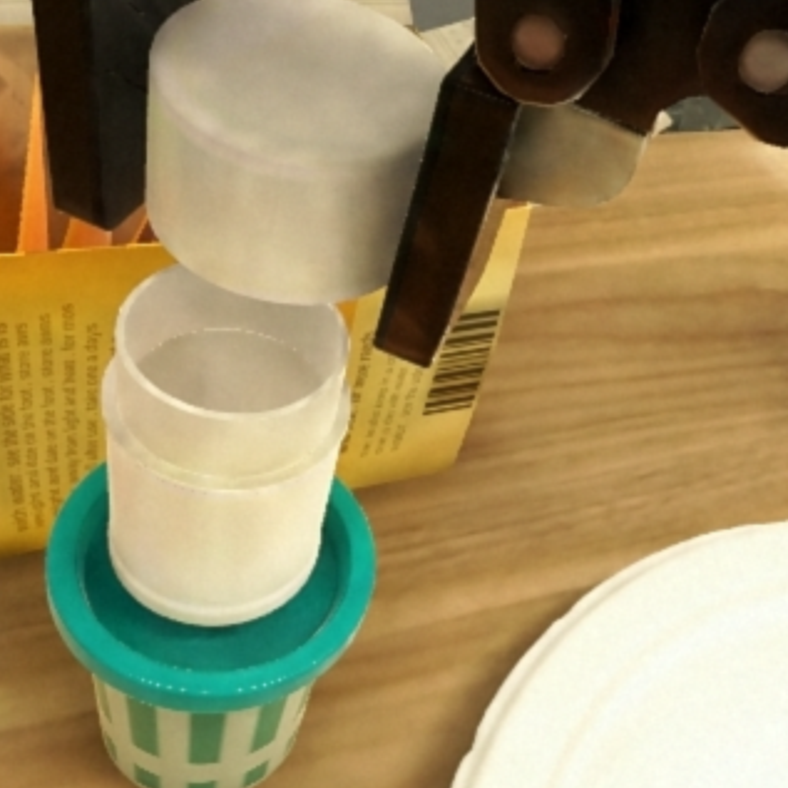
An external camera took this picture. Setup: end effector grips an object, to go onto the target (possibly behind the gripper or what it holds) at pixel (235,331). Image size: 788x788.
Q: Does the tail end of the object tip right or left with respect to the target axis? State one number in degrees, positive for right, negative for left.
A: 0
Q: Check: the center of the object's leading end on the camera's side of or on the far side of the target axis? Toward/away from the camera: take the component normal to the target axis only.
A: Far side
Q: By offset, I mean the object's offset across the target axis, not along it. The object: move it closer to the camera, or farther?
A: Closer
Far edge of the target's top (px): (244, 256)
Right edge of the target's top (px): (350, 343)
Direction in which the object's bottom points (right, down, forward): [-0.24, 0.65, 0.72]
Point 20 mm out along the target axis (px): (245, 209)
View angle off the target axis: 46°
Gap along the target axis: 19.6 mm
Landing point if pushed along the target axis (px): (276, 327)
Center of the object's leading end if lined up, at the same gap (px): (244, 212)
